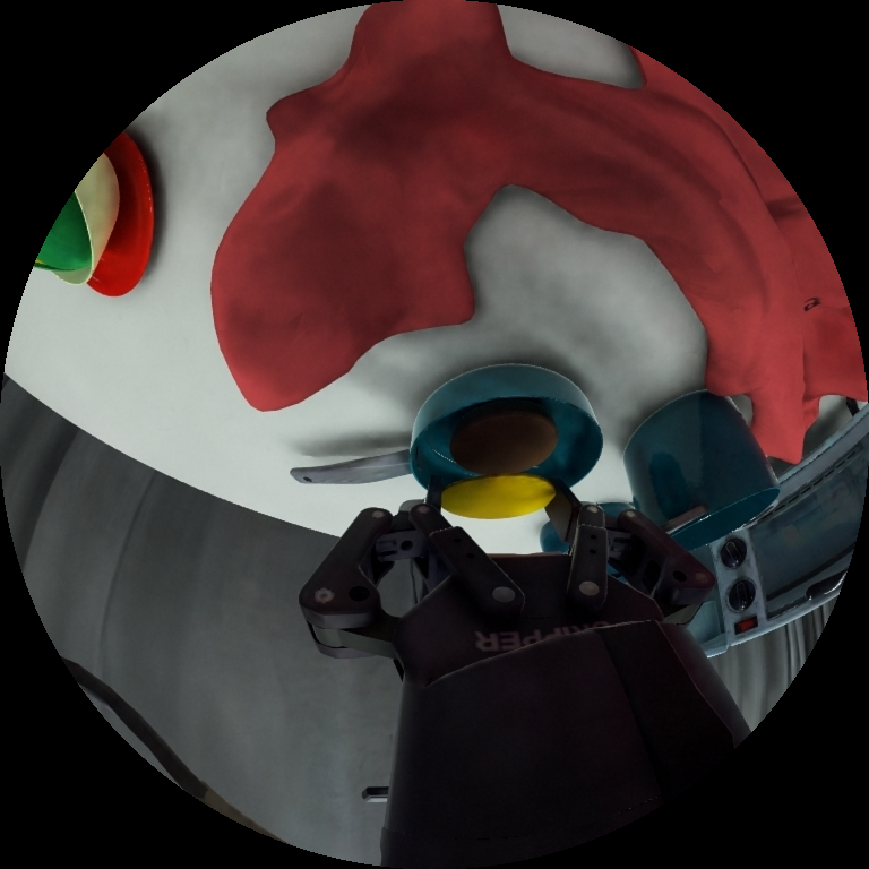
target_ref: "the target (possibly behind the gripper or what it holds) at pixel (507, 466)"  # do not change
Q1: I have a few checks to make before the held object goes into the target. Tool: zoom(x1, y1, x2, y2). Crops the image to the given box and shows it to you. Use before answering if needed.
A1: zoom(310, 250, 730, 670)
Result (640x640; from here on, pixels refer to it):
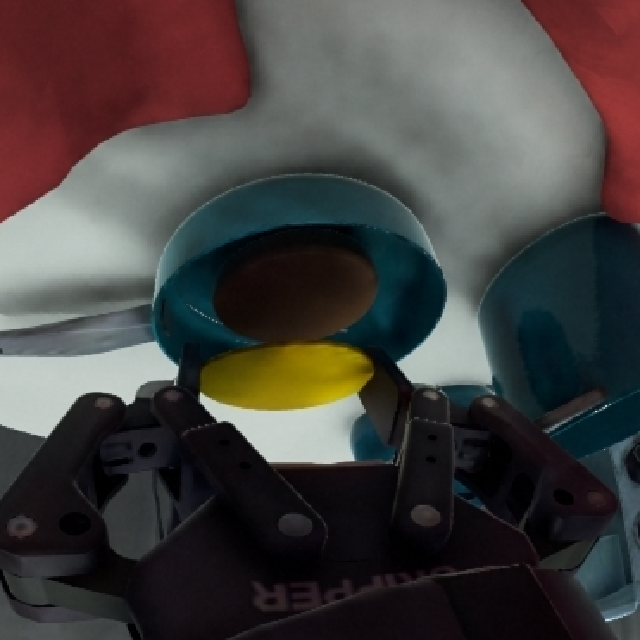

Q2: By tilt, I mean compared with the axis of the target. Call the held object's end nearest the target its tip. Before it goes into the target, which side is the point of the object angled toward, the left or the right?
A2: It's angled toward the right.

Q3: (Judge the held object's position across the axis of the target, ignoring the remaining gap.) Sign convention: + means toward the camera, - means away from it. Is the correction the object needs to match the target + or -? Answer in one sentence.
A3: The correction is +.

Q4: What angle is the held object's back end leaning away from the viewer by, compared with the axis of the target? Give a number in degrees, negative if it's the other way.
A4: 4

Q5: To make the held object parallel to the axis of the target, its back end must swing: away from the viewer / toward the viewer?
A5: Toward
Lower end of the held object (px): (284, 377)
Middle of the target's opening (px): (301, 329)
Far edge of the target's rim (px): (304, 389)
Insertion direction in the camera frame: [0.04, -0.79, 0.62]
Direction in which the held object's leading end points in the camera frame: [0.04, -0.83, 0.55]
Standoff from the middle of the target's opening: 17.2 mm
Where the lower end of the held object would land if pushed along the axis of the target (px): (281, 337)
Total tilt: 5°
